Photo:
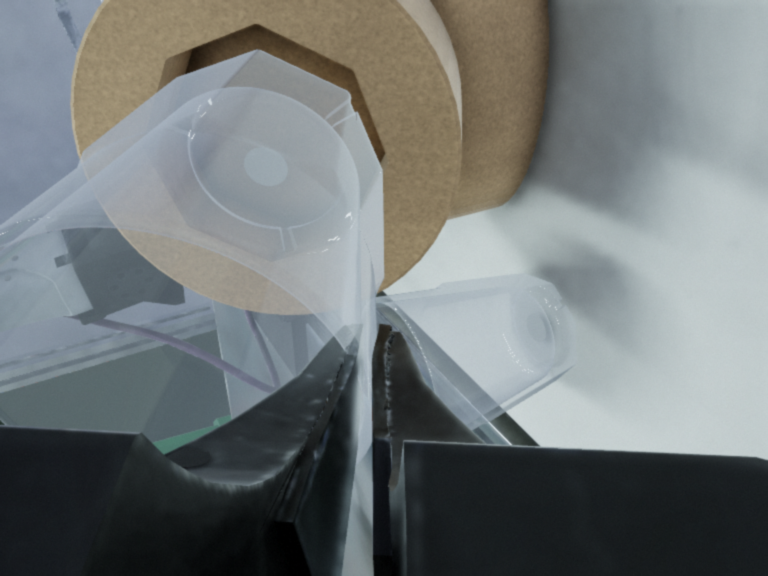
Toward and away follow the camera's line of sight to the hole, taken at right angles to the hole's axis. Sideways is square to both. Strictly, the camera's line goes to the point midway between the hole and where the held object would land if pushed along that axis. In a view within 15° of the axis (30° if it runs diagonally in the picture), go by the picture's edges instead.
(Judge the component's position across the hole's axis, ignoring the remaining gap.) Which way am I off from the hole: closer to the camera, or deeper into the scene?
Closer to the camera.
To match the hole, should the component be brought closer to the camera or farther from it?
Farther
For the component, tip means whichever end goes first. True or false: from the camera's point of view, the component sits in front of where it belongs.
True
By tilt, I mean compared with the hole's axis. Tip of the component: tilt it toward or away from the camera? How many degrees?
Away, 8°
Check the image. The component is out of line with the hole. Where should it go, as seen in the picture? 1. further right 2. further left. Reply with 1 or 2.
2
